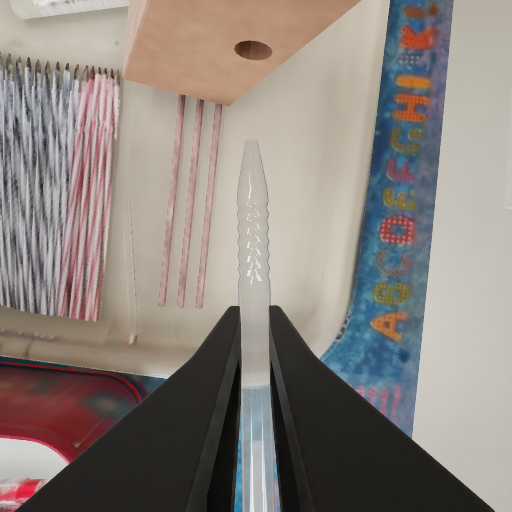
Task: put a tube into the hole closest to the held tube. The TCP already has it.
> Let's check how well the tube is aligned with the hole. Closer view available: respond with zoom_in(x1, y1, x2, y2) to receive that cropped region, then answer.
zoom_in(120, 0, 410, 290)
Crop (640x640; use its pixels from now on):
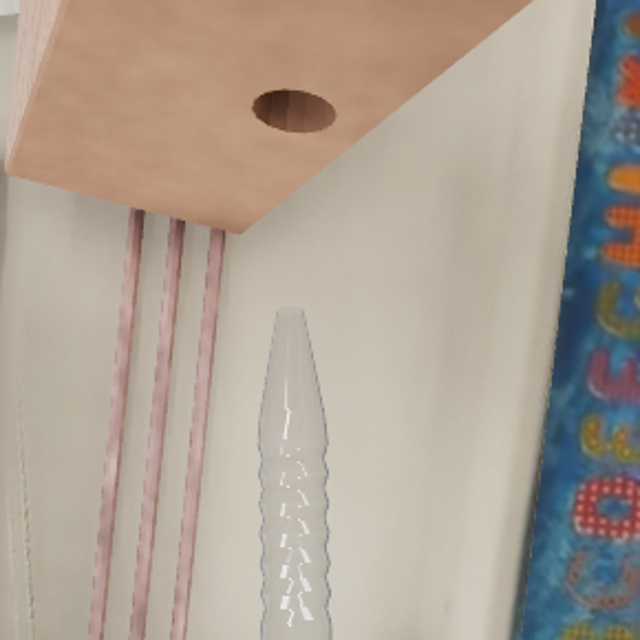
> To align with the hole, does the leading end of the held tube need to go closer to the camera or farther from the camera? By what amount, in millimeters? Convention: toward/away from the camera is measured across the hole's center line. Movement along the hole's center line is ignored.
Farther, 4.1 mm
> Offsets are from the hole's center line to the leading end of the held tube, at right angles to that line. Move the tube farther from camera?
Yes
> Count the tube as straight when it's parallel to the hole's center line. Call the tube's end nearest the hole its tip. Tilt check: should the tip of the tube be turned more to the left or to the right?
right
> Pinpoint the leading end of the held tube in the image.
(290, 310)
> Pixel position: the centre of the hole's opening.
(294, 112)
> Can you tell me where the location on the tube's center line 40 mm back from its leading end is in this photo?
(296, 608)
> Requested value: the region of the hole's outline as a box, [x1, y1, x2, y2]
[252, 89, 336, 132]
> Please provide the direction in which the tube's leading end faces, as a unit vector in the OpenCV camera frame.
[-0.02, -1.00, 0.00]
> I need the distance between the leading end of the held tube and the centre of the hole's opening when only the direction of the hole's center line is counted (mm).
28.4 mm
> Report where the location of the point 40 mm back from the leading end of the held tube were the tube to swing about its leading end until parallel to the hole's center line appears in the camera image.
(261, 606)
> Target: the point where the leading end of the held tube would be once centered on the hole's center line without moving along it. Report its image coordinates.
(274, 316)
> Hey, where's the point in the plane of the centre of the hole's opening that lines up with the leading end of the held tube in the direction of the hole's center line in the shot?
(310, 99)
